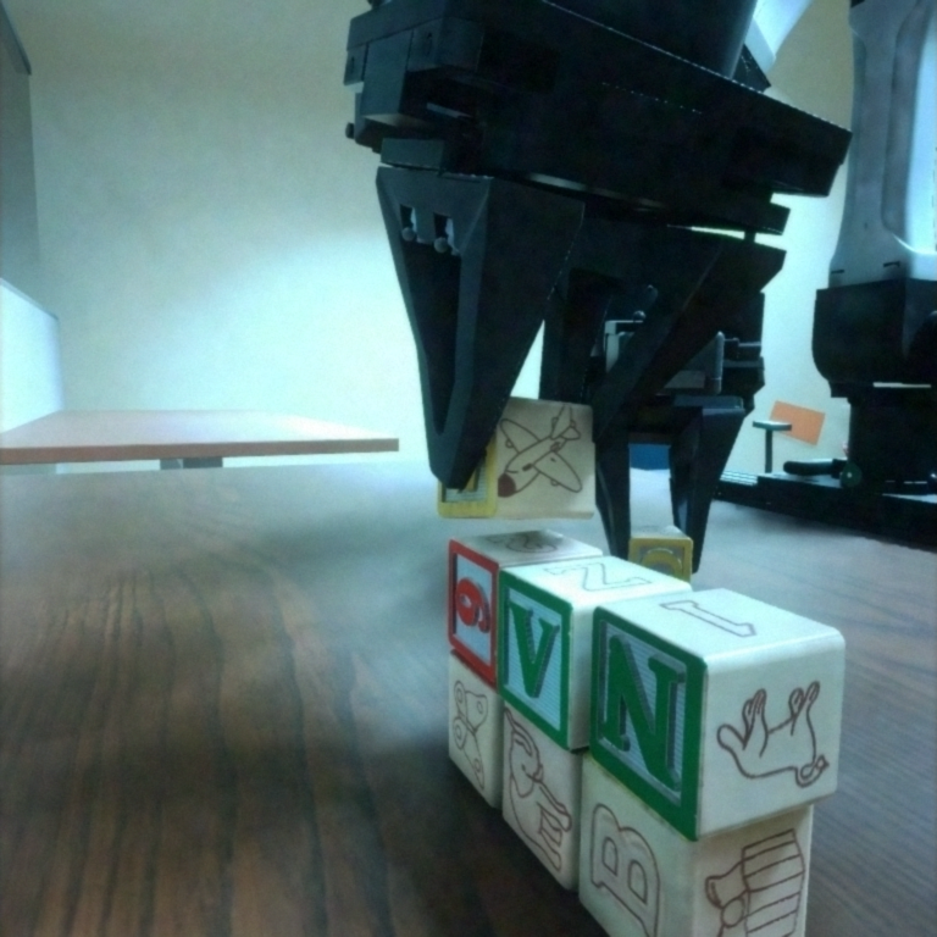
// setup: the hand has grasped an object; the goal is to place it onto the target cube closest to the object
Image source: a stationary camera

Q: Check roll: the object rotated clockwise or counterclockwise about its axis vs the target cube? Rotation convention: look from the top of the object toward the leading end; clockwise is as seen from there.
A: counterclockwise

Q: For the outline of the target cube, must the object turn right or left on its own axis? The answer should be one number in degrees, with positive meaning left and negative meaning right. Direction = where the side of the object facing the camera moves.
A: 5

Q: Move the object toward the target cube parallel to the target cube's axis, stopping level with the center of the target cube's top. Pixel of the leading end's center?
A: (513, 538)

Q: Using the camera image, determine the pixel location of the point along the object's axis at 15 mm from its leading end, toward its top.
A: (514, 462)

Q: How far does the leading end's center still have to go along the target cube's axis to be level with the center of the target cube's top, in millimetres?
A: 5 mm

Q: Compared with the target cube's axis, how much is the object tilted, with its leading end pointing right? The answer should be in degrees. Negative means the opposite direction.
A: 0

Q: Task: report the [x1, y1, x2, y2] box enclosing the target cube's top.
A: [448, 527, 605, 561]

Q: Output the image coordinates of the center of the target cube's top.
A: (523, 542)

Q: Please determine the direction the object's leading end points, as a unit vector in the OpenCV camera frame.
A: [-0.02, 1.00, -0.08]

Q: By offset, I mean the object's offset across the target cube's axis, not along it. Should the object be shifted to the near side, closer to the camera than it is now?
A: Yes

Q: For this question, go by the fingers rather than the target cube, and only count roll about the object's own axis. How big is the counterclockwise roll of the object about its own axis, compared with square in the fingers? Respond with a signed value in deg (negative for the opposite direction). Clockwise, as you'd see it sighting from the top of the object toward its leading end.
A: 1

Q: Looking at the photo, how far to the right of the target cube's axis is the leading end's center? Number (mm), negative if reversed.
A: -3

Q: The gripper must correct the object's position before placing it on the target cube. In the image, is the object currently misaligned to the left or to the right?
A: To the left

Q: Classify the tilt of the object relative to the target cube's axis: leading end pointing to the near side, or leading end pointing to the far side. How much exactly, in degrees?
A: near side, 12°

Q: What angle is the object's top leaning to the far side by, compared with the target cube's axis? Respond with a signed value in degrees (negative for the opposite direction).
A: 12

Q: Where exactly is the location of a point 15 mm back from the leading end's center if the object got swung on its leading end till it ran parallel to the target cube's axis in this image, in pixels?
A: (514, 462)
